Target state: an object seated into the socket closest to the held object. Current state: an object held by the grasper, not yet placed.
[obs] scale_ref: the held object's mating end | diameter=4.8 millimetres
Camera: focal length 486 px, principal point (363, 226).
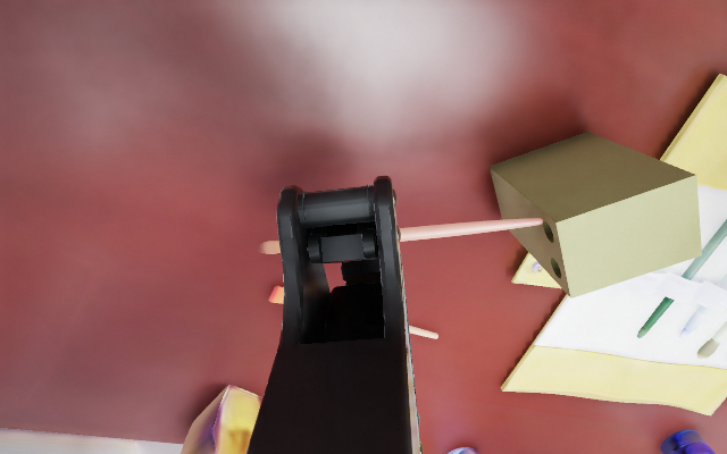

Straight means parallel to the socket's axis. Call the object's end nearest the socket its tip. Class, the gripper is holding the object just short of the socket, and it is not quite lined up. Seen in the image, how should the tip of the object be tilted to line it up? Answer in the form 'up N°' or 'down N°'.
up 14°
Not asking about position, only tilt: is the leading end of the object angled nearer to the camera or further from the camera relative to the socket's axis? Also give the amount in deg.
0 degrees
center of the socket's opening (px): (548, 231)
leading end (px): (541, 221)
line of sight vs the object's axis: 75 degrees
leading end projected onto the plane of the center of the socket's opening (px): (545, 219)
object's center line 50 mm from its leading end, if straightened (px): (414, 264)
